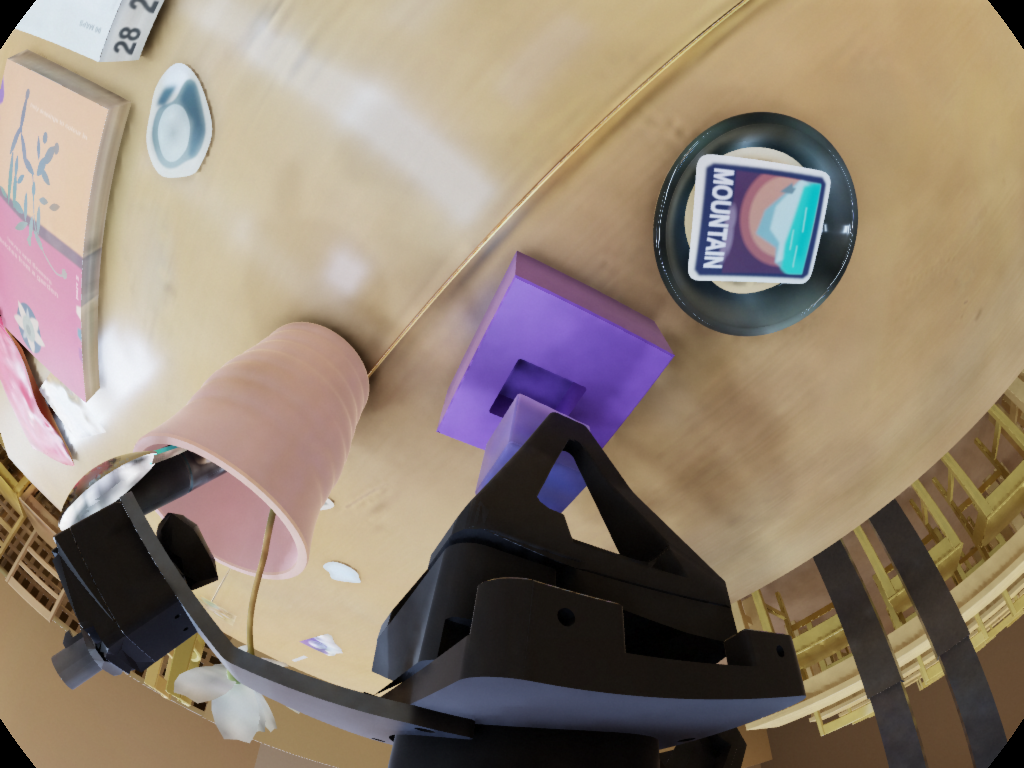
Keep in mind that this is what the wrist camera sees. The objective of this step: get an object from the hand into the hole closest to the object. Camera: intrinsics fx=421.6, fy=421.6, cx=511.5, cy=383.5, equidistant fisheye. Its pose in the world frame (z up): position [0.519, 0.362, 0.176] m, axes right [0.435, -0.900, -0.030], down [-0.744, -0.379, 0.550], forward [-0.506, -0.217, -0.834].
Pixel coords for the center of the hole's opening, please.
(537,400)

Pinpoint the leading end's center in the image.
(537,435)

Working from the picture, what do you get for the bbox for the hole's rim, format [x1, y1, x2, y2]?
[488, 358, 587, 437]

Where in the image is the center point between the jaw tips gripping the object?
(546,449)

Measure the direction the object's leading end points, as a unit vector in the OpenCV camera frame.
[0.11, -0.54, 0.84]

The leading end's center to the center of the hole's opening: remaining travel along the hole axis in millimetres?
22 mm

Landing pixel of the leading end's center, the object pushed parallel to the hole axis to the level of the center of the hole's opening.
(536,400)

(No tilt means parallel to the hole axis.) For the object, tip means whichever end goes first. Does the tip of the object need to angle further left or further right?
Further left

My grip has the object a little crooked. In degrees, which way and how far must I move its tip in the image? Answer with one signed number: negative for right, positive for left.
4.4°

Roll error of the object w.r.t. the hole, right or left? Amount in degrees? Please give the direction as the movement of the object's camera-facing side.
Right, 0.4 deg

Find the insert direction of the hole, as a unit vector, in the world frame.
[0.00, 0.00, -1.00]

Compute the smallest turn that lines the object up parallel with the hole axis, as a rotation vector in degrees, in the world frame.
[4, 1, 0]

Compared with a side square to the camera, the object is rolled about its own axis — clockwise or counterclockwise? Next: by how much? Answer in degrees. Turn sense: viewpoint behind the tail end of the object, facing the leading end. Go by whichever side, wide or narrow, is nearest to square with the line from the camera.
Clockwise, 24.1 deg

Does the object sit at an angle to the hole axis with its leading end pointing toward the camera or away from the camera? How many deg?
Away, 1.0 deg
